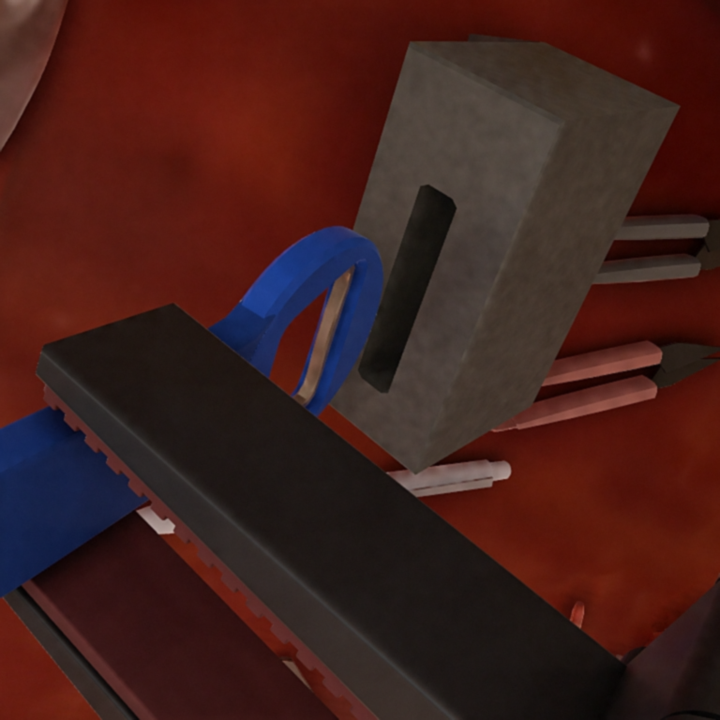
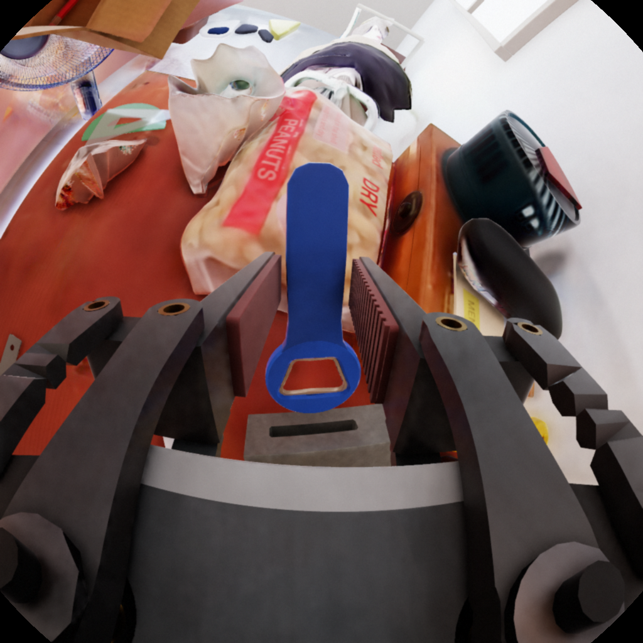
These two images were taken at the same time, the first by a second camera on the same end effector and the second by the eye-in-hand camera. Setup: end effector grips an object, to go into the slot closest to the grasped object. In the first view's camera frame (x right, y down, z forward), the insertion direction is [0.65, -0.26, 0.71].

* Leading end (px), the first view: (364, 310)
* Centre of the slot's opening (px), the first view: (403, 295)
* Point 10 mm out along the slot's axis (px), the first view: (374, 305)
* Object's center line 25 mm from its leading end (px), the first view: (296, 348)
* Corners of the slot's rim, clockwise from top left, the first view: (422, 180), (458, 202), (386, 397), (356, 373)
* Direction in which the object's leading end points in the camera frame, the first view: [0.52, -0.34, 0.78]
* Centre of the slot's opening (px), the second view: (313, 428)
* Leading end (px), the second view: (312, 410)
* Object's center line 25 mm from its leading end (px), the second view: (313, 375)
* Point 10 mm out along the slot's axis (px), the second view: (313, 415)
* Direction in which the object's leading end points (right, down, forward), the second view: [-0.03, 0.89, 0.46]
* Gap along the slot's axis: 14 mm
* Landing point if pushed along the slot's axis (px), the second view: (313, 429)
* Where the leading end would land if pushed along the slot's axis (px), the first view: (403, 296)

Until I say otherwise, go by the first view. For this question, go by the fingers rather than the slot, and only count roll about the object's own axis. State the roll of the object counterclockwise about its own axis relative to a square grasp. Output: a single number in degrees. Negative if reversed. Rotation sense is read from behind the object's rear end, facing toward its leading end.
8.5

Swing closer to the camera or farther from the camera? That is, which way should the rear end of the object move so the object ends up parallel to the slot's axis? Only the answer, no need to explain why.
Farther

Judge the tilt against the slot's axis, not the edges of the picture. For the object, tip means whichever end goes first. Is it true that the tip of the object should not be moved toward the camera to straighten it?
No

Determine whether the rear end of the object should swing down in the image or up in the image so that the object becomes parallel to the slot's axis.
Up

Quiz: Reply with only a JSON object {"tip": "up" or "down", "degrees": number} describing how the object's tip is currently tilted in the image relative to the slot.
{"tip": "up", "degrees": 6.3}
